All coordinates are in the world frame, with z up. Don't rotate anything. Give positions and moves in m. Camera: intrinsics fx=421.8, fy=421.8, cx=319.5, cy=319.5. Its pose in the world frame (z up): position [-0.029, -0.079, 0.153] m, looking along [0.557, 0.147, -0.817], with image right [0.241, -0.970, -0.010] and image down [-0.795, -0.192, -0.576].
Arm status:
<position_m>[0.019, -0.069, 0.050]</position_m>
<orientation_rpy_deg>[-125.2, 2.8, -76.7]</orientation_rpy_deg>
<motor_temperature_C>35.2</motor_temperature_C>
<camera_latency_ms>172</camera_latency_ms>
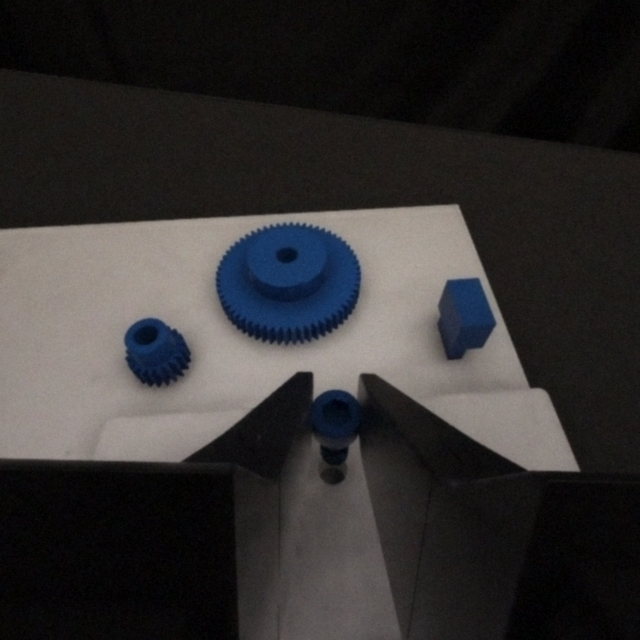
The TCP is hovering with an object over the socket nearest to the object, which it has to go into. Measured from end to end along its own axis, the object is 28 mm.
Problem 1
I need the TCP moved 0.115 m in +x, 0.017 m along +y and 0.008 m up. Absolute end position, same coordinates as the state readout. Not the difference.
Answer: [0.134, -0.052, 0.058]

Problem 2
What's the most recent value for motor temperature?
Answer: 35.2 C
